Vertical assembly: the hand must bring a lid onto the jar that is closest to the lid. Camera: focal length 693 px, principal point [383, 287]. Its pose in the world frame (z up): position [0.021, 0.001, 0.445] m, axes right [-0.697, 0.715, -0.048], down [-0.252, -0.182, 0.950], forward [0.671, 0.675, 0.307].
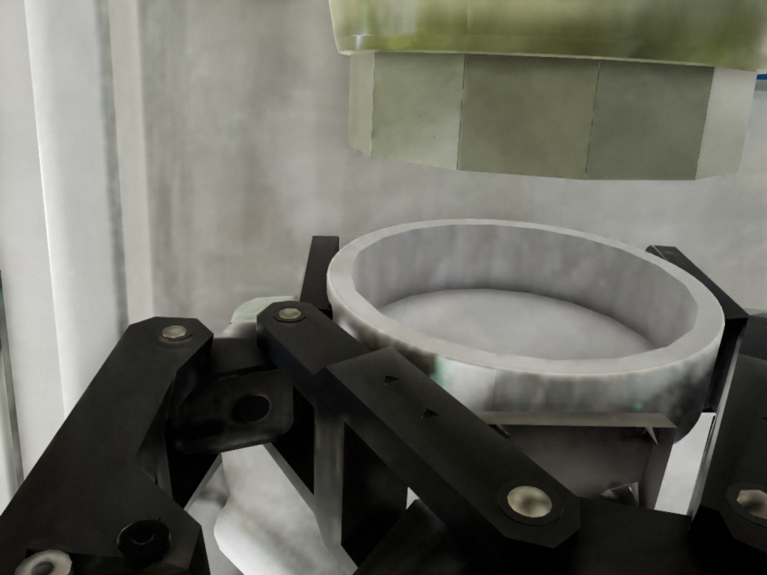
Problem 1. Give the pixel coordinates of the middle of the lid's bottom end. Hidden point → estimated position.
[518, 276]
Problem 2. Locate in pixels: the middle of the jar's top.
[532, 153]
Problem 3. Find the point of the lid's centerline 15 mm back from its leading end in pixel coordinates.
[508, 344]
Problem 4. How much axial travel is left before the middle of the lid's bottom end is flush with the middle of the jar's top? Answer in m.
0.024 m
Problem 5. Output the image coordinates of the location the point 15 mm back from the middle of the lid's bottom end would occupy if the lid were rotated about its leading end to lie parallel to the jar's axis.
[510, 347]
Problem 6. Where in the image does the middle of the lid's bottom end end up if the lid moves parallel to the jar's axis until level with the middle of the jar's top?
[532, 153]
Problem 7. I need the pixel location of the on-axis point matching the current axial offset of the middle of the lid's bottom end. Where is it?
[518, 276]
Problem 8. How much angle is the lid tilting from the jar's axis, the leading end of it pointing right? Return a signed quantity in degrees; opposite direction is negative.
1
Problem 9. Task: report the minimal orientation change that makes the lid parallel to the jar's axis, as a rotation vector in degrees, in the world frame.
[4, -4, 0]
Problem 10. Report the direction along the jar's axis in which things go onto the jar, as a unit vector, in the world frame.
[0.00, 0.00, -1.00]
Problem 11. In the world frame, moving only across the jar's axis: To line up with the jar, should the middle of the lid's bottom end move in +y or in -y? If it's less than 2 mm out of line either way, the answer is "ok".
ok
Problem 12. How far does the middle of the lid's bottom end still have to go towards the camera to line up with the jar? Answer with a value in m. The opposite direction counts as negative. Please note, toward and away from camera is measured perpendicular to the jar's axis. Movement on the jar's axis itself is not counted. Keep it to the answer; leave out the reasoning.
0.000
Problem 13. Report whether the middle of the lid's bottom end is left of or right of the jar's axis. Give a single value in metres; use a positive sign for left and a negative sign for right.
0.000
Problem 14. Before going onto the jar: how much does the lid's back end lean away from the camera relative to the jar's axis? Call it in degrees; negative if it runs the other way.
5
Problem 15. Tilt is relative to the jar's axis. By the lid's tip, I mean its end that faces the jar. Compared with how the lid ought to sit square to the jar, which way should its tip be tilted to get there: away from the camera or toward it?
Away from the camera
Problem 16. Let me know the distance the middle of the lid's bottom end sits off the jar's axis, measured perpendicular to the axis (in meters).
0.000 m
